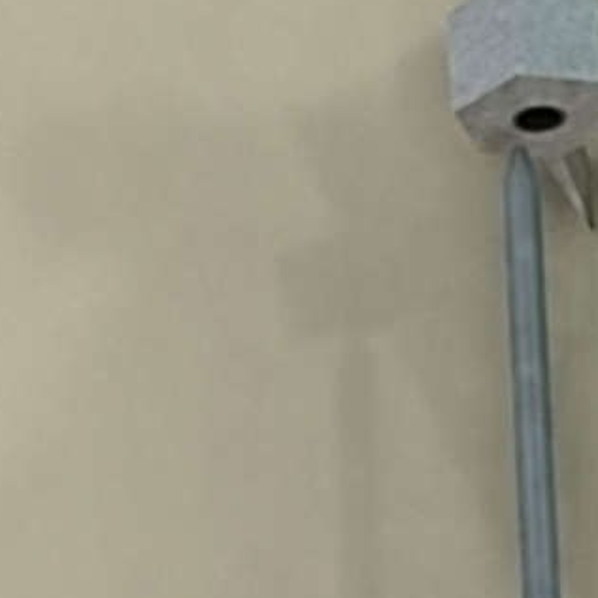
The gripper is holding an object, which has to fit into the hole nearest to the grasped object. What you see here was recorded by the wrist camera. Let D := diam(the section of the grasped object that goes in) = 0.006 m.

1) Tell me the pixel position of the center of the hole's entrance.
(539,119)

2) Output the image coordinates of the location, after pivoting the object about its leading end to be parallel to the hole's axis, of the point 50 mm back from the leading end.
(539,467)

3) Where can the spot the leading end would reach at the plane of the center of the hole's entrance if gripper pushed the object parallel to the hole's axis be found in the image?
(517,127)

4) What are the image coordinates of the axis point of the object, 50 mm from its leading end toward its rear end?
(535,466)

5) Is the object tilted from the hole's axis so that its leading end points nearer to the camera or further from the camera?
further

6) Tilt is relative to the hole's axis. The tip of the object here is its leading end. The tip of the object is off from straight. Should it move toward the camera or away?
toward

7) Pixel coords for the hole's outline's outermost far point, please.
(539,131)

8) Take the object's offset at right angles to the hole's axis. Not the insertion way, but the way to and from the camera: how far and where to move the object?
1.9 mm closer to the camera

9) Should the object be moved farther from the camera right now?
No

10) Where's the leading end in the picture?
(518,147)

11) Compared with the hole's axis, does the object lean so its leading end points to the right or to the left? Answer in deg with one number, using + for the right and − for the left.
+1

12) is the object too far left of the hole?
yes

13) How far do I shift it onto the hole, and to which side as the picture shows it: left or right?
3.4 mm to the right
